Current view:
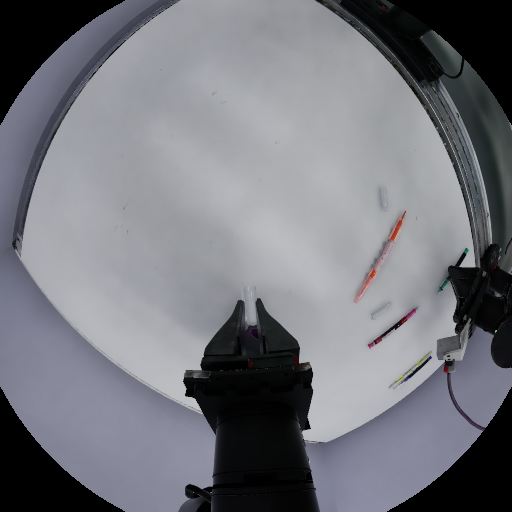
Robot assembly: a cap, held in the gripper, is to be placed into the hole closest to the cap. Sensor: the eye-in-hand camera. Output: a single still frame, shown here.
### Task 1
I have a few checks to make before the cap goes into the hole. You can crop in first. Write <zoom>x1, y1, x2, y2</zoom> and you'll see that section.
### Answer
<zoom>210, 260, 310, 360</zoom>
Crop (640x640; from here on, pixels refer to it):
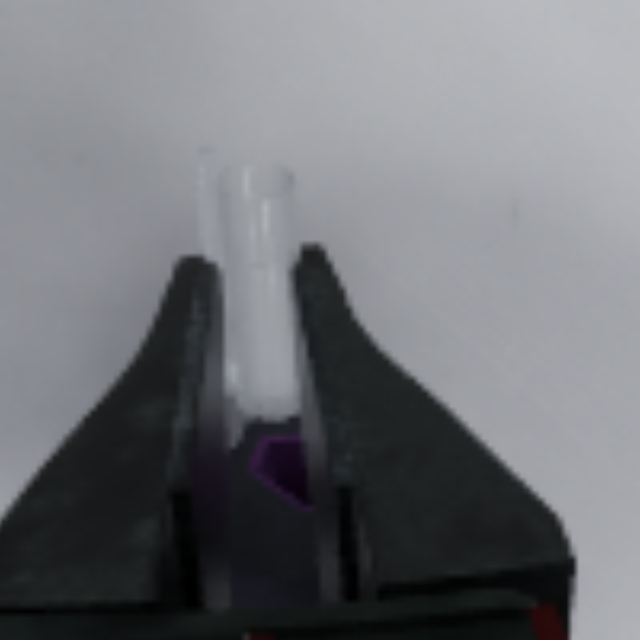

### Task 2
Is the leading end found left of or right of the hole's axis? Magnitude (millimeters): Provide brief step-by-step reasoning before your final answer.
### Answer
Leading end at [263, 396], hole at [313, 468]
Gap along the axis ≈ 18.6 mm
Pushed straight in, it lands at [269, 461]
Its miss has a component of 43.2 px left
Scale that way ≈ 5.9 px/mm
Offset = 43.2 / 5.9 = 7.3 mm
=> left, 7.3 mm

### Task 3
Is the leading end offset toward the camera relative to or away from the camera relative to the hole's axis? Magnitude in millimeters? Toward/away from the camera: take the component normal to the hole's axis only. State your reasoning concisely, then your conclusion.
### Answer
Leading end at [263, 396], hole at [313, 468]
Gap along the axis ≈ 18.6 mm
Pushed straight in, it lands at [269, 461]
Its miss has a component of 10.0 px away from the camera
Scale that way ≈ 4.74 px/mm
Offset = 10.0 / 4.74 = 2.1 mm
=> away, 2.1 mm

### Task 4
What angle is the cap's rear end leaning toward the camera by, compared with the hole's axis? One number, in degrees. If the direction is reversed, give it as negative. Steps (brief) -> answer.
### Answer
Leading end at [263, 396]
30 mm back along its center line: [249, 236]
If it were straight, that would be at [252, 269]
The difference has a component of 38.7 px away from the camera
At about 4.88 px/mm, that's 38.7 / 4.88 = 7.9 mm
Its rear end leans asin(7.9 / 30) = 15° that way, so its leading end points toward the camera
=> -15

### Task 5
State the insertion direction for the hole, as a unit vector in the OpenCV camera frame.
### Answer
[0.04, 0.83, 0.55]

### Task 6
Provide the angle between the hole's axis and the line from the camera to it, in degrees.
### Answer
34°

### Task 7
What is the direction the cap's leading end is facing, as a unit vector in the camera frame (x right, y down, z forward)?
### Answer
[0.06, 0.95, 0.31]

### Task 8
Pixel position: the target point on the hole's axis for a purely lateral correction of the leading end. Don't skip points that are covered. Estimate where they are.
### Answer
[310, 403]
